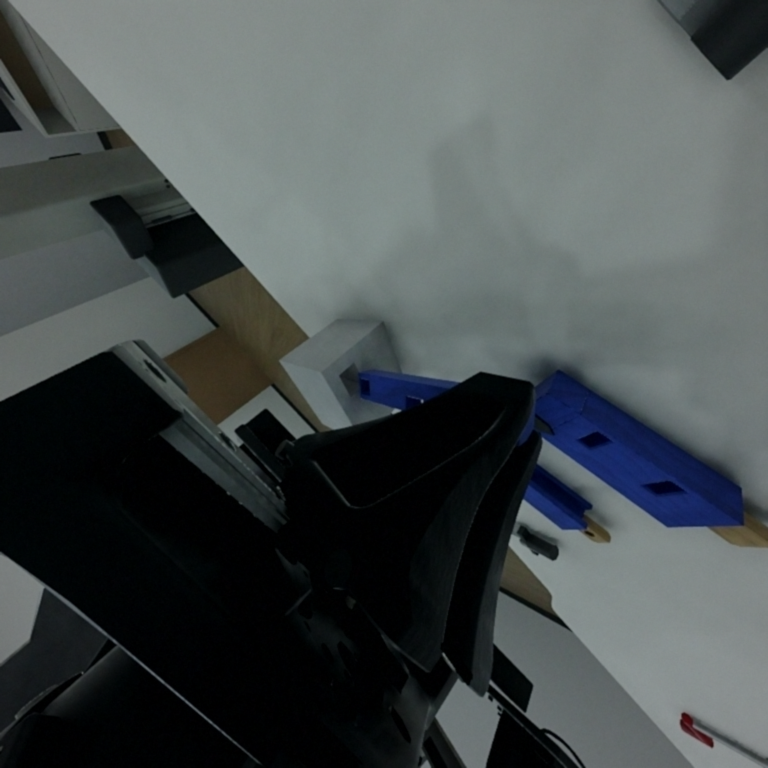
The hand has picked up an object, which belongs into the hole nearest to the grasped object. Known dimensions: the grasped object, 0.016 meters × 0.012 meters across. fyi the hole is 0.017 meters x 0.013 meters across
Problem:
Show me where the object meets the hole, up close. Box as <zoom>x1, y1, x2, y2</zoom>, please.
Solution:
<zoom>320, 320, 490, 490</zoom>
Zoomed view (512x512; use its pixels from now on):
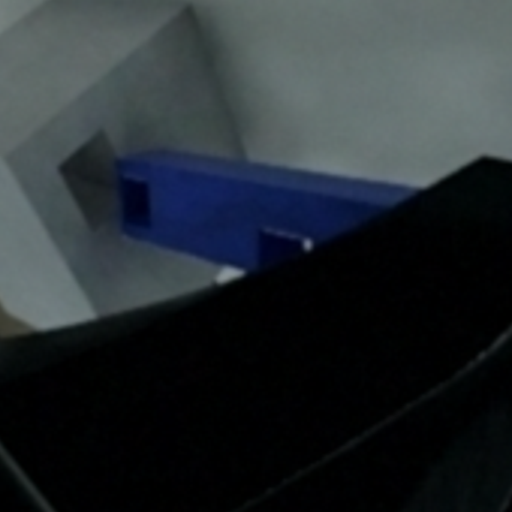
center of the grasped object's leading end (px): (141, 191)
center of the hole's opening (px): (97, 180)
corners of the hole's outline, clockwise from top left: (56, 167), (102, 127), (134, 192), (92, 233)
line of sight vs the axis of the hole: 41 degrees
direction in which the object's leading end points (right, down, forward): [-0.65, -0.14, 0.75]
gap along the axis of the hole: 4 mm
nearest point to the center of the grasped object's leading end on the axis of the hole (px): (110, 184)
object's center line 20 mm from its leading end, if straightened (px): (214, 211)
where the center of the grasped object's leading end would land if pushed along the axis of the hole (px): (129, 187)
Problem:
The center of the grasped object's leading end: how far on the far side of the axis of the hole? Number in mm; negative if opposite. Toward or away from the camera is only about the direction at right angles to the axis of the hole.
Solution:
+9
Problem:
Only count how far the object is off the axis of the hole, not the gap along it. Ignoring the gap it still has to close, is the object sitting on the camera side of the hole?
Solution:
No
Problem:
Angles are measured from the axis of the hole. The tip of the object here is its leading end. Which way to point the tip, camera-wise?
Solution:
Toward the camera.
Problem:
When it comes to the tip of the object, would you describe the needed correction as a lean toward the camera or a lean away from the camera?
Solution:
Toward
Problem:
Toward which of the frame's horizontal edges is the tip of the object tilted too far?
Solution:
Toward the bottom edge
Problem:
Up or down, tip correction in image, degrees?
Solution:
Up 2°
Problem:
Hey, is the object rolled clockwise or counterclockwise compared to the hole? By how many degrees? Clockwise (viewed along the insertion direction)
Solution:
clockwise, 27 degrees
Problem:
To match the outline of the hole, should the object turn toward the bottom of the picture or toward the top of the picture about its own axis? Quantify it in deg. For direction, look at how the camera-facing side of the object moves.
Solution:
down, 27 degrees
